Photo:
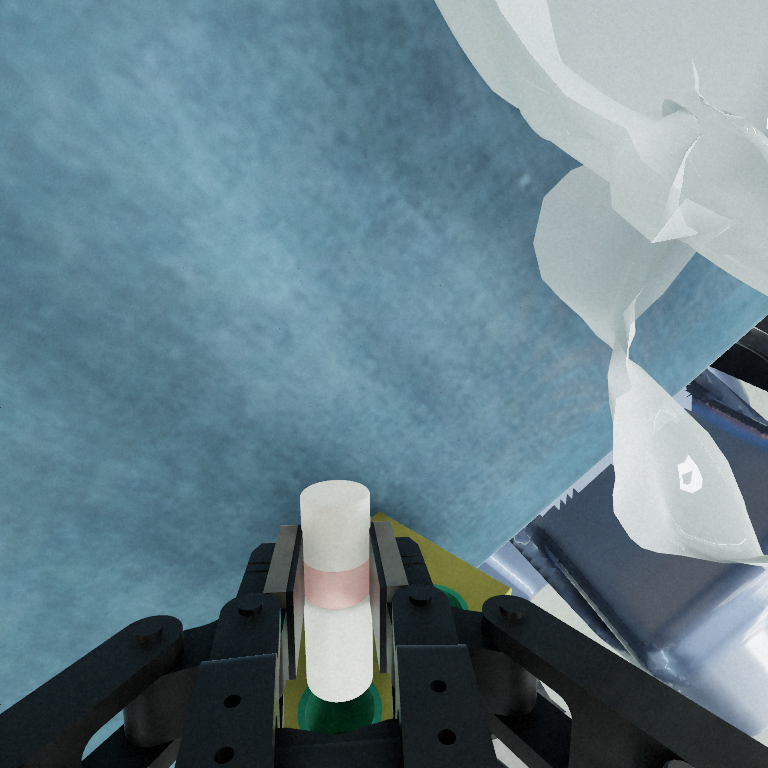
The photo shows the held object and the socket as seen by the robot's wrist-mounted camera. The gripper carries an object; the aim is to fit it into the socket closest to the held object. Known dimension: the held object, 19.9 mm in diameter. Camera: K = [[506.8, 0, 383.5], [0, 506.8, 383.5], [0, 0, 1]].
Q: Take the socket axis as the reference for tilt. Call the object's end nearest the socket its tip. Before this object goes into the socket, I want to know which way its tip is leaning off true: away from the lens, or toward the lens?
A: Toward the lens
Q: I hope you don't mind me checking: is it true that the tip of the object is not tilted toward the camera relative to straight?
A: No
